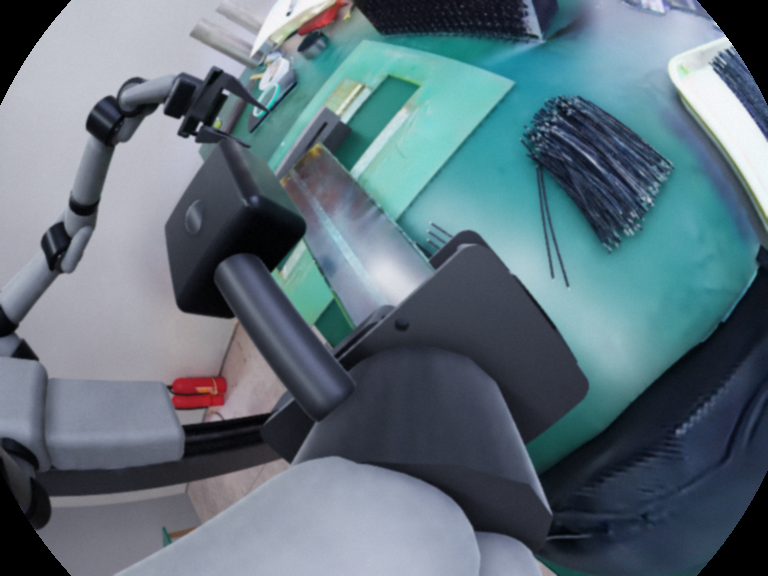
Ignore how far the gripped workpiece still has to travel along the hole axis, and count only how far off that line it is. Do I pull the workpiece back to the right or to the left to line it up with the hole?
right

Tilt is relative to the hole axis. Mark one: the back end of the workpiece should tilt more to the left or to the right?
left

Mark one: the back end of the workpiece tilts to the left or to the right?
right

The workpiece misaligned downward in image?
Yes

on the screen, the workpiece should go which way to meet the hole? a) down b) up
b

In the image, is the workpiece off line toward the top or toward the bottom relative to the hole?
Toward the bottom

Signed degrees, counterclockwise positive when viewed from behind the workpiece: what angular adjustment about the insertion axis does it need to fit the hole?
+10

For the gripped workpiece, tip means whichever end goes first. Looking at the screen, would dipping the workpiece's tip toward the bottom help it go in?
Yes

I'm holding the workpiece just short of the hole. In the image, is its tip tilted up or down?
Up
